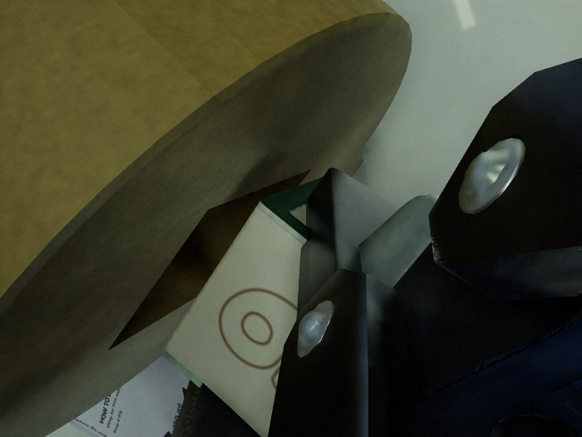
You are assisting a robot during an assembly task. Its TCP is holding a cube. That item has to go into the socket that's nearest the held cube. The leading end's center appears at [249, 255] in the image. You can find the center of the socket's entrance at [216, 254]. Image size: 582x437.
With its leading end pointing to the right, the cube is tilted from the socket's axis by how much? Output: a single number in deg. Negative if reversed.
-6
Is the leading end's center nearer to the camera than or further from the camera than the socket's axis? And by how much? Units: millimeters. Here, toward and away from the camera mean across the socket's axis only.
Nearer, 3.3 mm
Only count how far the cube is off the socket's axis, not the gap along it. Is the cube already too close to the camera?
Yes
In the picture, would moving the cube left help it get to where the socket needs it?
Yes
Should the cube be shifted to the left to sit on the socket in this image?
Yes
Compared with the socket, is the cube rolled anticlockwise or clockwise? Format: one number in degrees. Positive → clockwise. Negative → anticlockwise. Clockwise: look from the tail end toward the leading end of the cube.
7
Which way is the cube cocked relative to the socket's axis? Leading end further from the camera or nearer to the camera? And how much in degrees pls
Further, 1 degree
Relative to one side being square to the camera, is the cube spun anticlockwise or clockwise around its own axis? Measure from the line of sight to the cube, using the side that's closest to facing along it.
Anticlockwise
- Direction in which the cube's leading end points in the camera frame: [-0.77, -0.62, 0.18]
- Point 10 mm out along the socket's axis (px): [255, 295]
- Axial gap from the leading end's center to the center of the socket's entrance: 4.9 mm
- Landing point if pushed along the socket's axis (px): [229, 235]
